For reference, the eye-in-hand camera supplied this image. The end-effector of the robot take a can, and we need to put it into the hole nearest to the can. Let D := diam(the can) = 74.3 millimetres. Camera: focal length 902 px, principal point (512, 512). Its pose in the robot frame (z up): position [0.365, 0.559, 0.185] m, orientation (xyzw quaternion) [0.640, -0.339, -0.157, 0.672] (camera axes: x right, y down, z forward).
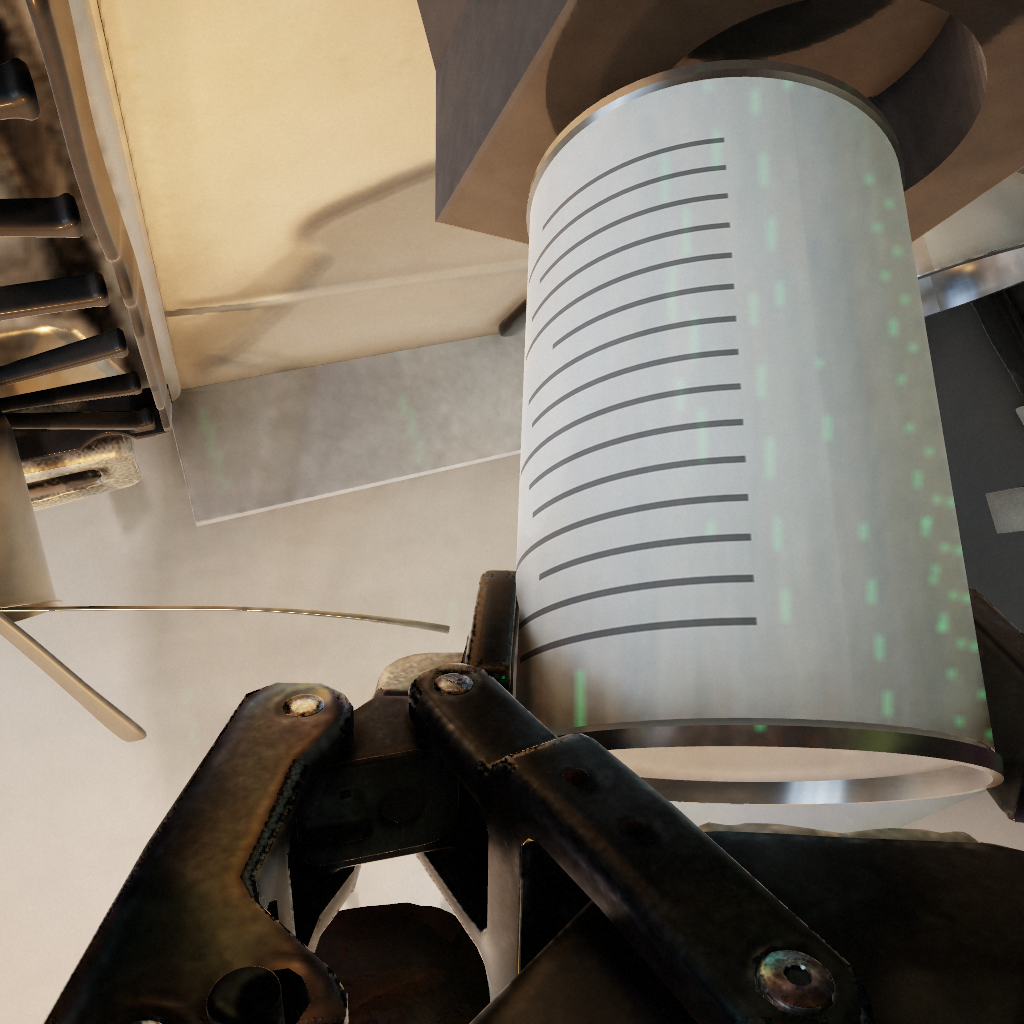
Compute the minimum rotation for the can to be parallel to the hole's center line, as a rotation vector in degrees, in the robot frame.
[6, -1, 0]
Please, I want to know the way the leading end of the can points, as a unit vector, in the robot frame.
[-0.02, -0.44, -0.90]
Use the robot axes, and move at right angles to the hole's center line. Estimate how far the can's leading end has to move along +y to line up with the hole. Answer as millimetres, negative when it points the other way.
-20
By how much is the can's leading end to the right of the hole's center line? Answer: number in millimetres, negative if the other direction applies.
-20
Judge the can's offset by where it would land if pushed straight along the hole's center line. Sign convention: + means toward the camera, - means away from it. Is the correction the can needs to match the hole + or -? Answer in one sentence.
The correction is -.
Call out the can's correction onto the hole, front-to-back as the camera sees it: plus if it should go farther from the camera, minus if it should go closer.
+14 mm
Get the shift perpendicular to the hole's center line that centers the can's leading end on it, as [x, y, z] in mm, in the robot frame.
[12.0, -20.3, 7.3]
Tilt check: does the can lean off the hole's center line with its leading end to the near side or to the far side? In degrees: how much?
far side, 6°
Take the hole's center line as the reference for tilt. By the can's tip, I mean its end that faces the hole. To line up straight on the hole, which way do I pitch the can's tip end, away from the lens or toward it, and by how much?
Toward the lens, 6°
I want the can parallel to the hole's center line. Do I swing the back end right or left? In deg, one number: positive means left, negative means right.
-2
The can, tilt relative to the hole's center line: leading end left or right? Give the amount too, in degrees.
right, 2°
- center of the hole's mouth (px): (797, 137)
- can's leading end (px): (707, 212)
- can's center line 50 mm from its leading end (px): (719, 427)
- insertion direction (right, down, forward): [-0.02, -0.95, 0.30]
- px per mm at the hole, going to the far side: 3.0
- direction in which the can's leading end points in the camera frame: [0.04, -0.92, 0.39]
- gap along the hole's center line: 24 mm
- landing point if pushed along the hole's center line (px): (697, 115)
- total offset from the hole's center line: 25 mm
